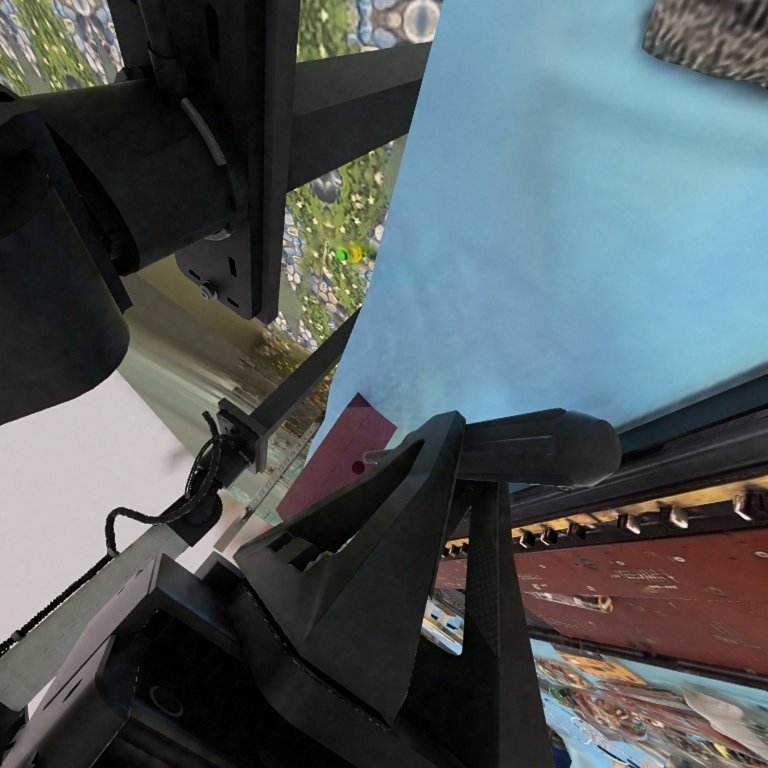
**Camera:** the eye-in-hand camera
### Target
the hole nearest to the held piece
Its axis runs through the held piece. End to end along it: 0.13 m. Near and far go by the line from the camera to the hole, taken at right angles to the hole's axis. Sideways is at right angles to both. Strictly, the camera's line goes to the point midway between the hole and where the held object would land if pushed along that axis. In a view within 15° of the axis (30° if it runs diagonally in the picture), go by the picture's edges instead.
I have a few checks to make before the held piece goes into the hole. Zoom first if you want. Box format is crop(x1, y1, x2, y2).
crop(310, 420, 410, 520)
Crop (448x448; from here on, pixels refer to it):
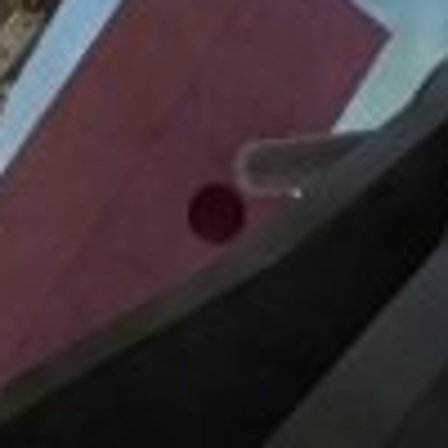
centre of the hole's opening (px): (217,213)
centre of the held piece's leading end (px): (252,168)
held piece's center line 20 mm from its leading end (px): (328,164)
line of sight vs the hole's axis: 25°
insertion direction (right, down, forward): [-0.46, 0.07, 0.89]
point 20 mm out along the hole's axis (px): (279,238)
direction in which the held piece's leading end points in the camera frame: [-0.47, 0.21, 0.85]
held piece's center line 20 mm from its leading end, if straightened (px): (325,191)
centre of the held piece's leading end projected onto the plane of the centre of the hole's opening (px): (193,149)

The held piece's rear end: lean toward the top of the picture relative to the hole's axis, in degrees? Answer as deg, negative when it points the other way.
8

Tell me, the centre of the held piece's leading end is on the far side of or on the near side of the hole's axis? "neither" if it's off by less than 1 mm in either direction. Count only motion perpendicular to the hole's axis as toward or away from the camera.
near side

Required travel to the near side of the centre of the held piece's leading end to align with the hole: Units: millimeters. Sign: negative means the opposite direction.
-6.6

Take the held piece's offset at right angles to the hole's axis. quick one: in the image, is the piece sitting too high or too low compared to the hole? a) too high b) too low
a

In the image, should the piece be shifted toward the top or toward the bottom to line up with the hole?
Toward the bottom
